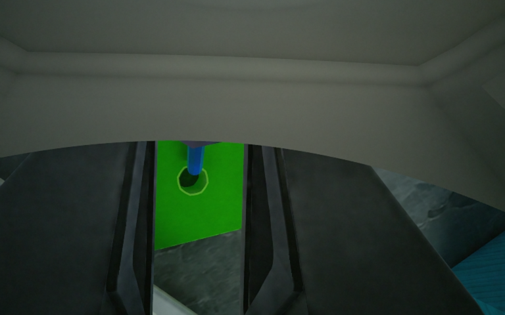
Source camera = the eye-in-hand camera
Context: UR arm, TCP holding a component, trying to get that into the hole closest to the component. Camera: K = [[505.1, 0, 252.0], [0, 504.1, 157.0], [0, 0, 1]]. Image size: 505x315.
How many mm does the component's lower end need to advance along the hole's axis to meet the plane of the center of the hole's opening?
Hard to tell from nearly end-on: roughly 0 to 15 mm. A side view would settle it.
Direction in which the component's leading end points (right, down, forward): [-0.13, 0.33, 0.94]
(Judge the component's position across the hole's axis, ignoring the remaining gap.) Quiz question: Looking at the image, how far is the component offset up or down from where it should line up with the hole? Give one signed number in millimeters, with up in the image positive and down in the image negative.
+4 mm
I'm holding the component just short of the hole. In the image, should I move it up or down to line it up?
down
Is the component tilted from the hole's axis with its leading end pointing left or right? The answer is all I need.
Right
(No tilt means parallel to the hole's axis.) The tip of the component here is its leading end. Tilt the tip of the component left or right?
Left
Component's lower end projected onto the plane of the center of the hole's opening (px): (193, 169)
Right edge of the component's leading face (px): (201, 169)
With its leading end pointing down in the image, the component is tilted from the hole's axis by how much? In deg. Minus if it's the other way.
22.0
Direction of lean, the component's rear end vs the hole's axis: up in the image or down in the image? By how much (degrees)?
Up, 22.0°
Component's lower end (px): (194, 170)
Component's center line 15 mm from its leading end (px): (195, 155)
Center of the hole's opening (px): (192, 180)
